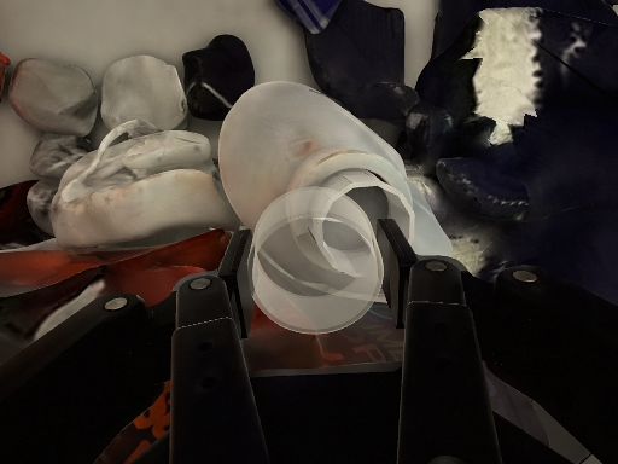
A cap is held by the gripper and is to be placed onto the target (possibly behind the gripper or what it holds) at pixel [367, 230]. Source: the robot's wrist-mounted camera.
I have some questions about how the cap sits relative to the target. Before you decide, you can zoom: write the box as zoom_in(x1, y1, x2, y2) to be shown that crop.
zoom_in(180, 90, 510, 420)
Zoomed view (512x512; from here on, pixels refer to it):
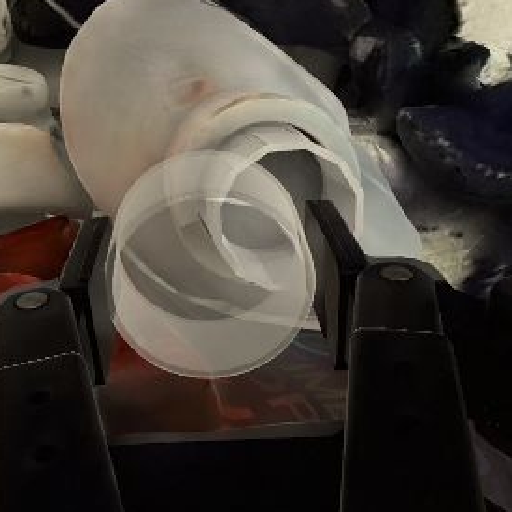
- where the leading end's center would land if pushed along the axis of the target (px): (204, 235)
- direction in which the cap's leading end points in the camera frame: [-0.02, -0.37, 0.93]

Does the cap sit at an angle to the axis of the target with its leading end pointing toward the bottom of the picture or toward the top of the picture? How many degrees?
5° up

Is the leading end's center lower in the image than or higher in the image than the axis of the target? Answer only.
lower

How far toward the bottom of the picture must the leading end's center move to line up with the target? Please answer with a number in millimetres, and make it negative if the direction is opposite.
-3.7
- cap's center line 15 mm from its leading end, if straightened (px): (215, 263)
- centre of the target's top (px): (289, 218)
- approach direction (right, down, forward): [-0.11, -0.28, 0.96]
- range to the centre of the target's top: 15.4 cm
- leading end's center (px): (207, 241)
